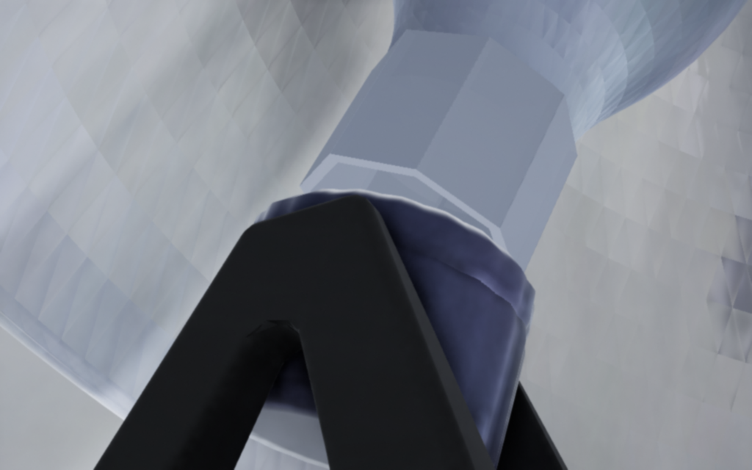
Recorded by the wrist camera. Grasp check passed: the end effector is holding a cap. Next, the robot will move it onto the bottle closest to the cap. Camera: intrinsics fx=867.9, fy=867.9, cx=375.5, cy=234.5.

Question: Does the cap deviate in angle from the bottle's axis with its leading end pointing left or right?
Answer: left
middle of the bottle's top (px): (407, 234)
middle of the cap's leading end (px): (396, 256)
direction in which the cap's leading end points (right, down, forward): [0.28, -0.86, 0.42]
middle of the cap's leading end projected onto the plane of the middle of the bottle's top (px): (407, 235)
